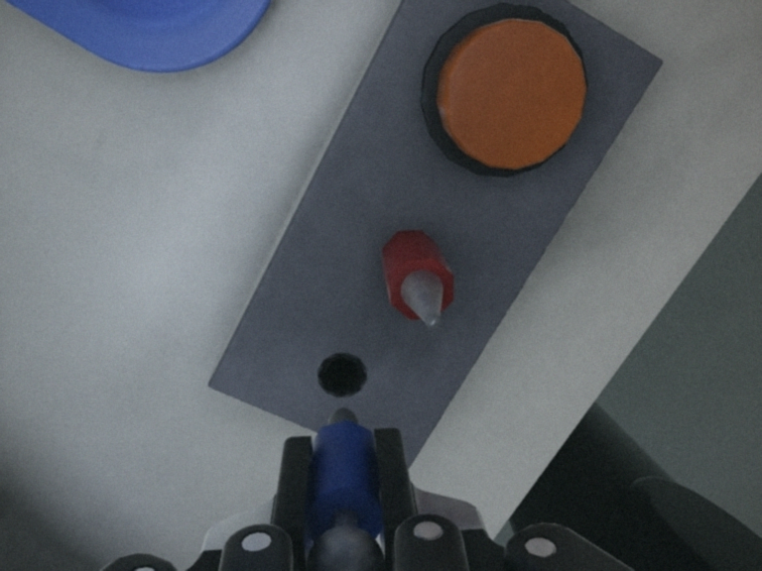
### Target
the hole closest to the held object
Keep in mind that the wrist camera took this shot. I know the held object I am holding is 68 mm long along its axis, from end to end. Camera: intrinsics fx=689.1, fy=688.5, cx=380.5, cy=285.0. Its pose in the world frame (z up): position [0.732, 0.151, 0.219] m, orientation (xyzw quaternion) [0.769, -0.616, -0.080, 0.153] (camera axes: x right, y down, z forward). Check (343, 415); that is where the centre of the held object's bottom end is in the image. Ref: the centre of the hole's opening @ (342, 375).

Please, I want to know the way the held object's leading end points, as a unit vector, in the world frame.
[-0.03, -0.01, -1.00]
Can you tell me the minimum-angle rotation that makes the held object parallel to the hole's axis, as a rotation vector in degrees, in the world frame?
[1, -2, 0]
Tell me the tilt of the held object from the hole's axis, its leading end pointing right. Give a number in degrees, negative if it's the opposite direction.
0
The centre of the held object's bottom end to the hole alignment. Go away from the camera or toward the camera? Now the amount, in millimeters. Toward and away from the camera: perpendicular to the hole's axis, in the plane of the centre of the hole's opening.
toward, 0.1 mm
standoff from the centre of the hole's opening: 23.7 mm
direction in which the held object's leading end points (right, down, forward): [-0.06, -0.30, 0.95]
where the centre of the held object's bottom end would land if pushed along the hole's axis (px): (342, 375)
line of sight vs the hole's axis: 27°
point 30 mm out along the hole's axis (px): (343, 427)
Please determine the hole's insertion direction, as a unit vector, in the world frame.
[0.00, 0.00, -1.00]
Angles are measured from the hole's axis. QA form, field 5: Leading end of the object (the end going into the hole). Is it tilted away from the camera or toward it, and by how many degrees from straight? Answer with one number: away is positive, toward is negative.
2°
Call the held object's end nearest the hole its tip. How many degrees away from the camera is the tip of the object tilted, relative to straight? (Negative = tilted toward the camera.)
2°
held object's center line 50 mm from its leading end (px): (345, 533)
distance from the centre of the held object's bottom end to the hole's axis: 0.1 mm
